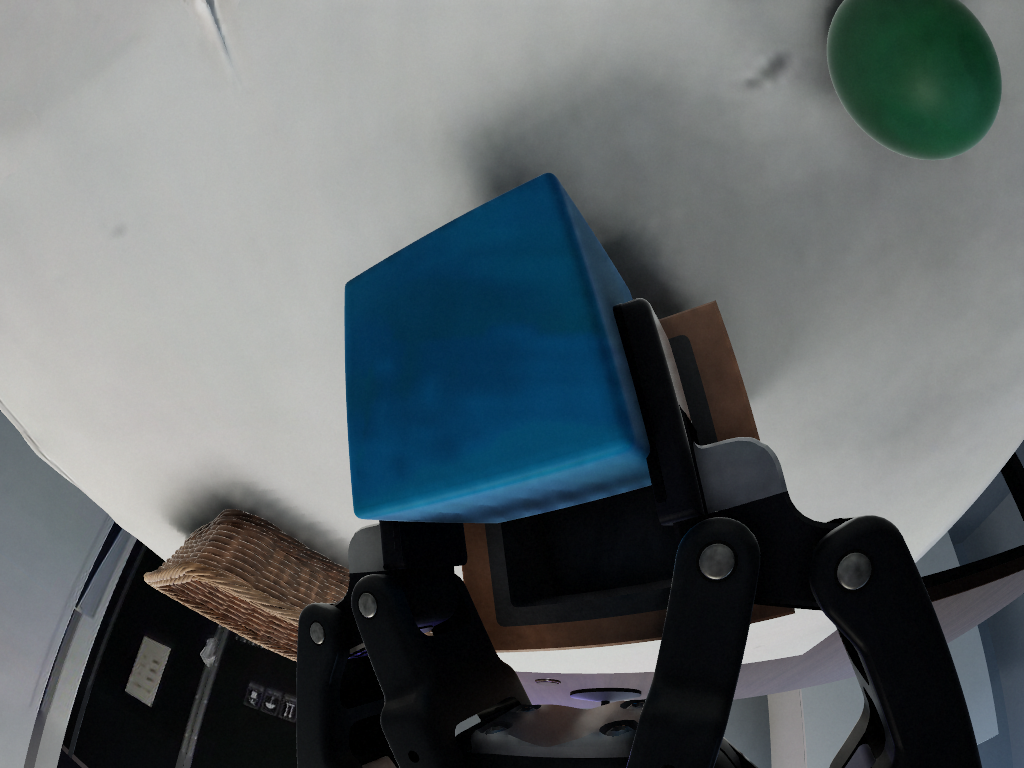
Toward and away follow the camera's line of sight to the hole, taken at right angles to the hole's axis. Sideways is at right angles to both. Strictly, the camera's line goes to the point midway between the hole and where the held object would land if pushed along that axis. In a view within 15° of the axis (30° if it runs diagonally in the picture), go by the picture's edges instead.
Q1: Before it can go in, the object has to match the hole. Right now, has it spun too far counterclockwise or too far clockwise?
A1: counterclockwise

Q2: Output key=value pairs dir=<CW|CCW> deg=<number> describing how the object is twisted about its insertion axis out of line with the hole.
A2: dir=CCW deg=2

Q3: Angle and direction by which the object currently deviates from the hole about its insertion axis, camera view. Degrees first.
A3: 2° counterclockwise

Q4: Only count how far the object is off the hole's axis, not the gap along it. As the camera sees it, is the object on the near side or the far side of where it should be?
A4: the far side

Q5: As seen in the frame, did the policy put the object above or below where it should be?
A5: Above

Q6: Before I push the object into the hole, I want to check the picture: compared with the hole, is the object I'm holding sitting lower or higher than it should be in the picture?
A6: higher

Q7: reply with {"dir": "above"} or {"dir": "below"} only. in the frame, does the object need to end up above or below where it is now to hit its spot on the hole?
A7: {"dir": "below"}
